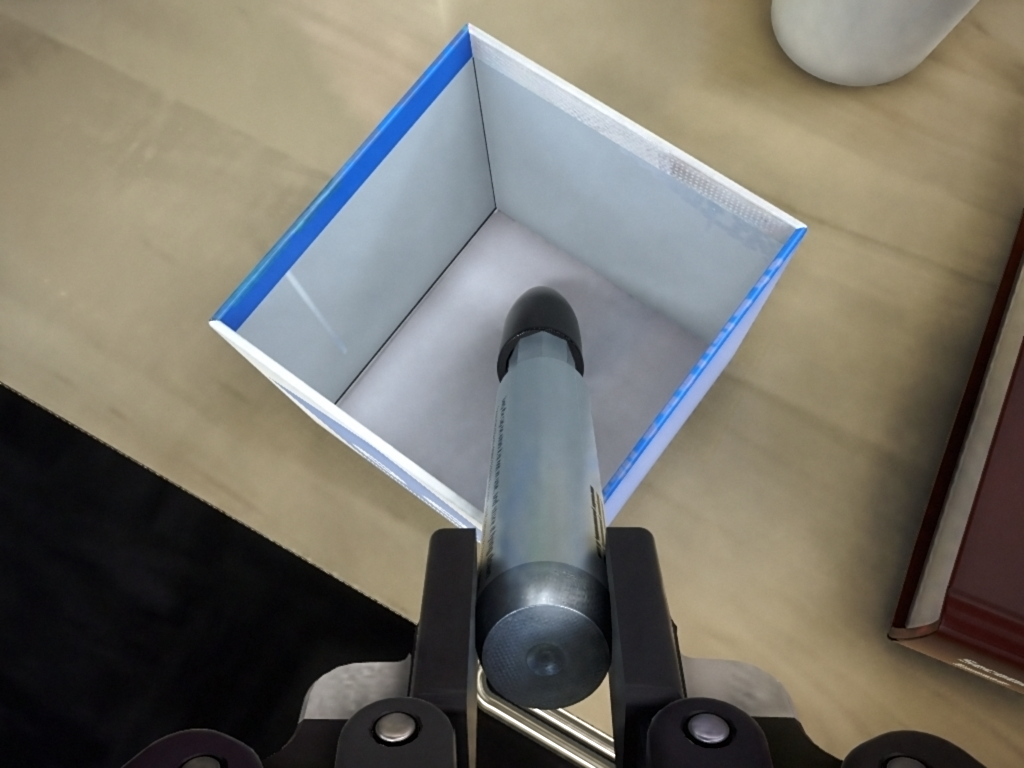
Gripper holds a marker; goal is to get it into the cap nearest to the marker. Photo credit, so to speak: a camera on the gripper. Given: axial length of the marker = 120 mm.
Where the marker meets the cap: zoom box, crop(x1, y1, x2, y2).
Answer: crop(420, 240, 630, 450)
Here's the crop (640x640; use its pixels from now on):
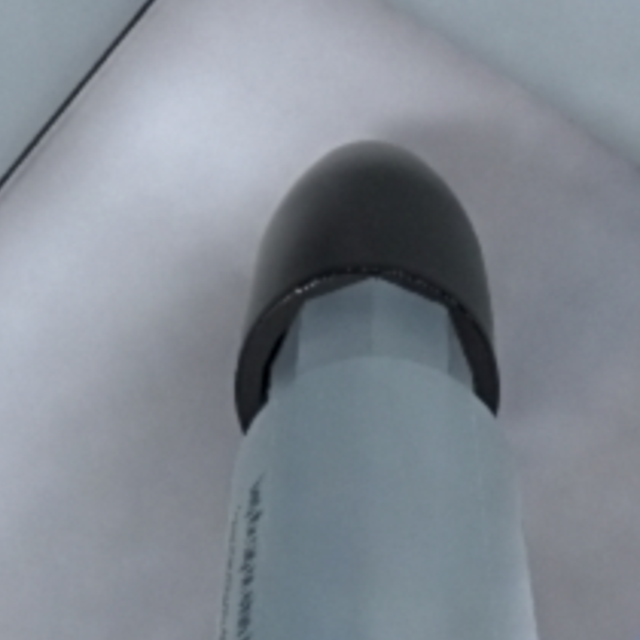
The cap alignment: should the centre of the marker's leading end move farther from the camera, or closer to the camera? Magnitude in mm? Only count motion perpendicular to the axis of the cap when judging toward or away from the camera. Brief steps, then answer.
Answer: Leading end at (371, 371), cap at (367, 395)
Gap along the axis ≈ 1.6 mm
Pushed straight in, it lands at (372, 364)
Its miss has a component of 30.8 px closer to the camera
Scale that way ≈ 11.25 px/mm
Offset = 30.8 / 11.25 = 2.7 mm
Final answer: farther, 2.7 mm
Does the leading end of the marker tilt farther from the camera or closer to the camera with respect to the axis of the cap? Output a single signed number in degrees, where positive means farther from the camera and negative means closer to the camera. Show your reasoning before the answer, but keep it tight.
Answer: If it were straight, the marker would be seen about 21° from end-on
It's seen about 20° from end-on
Its tail end leans 21 - 20 = 1° closer to the camera, so its leading end points farther from the camera
Final answer: 1
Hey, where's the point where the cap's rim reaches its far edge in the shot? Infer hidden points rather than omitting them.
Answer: (364, 494)
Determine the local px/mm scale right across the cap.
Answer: 12.1
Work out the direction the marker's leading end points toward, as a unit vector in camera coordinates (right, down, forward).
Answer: [0.03, -0.37, 0.93]
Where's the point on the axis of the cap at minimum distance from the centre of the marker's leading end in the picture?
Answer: (366, 402)
